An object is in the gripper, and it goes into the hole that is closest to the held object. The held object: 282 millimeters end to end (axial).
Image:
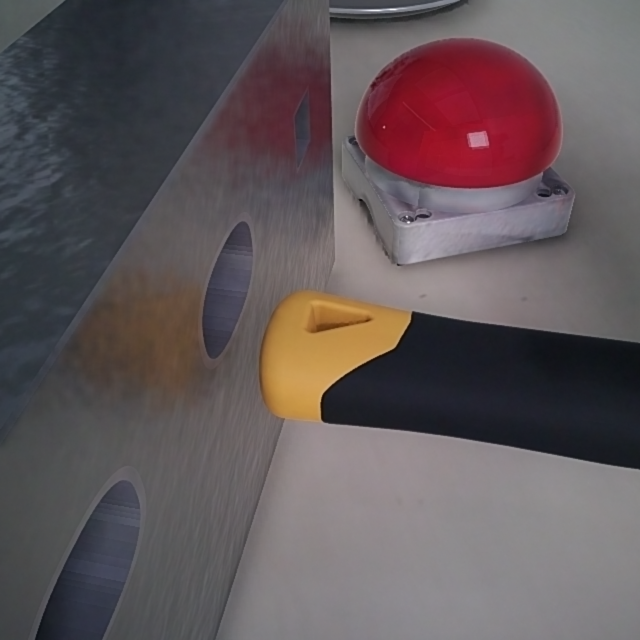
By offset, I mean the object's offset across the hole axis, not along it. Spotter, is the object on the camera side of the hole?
No
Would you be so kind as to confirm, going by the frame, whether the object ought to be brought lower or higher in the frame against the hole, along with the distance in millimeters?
Higher, 13.5 mm
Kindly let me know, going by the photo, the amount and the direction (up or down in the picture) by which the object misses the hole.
Down, 13.5 mm
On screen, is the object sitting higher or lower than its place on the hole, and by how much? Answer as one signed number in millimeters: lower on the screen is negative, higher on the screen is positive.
-13.5 mm
